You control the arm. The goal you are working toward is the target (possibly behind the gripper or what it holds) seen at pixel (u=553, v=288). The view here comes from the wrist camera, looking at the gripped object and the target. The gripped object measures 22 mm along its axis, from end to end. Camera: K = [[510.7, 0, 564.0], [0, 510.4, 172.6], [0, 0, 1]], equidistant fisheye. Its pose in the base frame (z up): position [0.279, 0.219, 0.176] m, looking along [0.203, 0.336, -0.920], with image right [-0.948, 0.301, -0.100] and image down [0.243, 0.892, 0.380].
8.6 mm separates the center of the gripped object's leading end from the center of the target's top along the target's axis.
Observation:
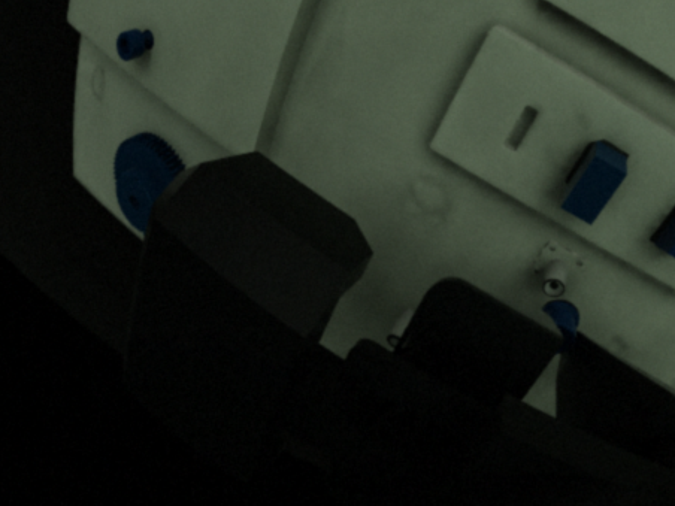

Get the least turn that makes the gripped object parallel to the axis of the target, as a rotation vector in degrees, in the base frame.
[-6, 2, 0]

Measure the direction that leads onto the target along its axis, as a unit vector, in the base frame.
[0.00, 0.00, -1.00]

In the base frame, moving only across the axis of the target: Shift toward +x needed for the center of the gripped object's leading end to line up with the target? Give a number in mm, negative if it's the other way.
1.5

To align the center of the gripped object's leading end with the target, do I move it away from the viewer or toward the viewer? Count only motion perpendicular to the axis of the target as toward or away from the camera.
Toward
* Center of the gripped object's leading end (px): (559, 315)
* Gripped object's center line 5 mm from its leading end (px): (558, 322)
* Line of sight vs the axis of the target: 36°
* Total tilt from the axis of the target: 6°
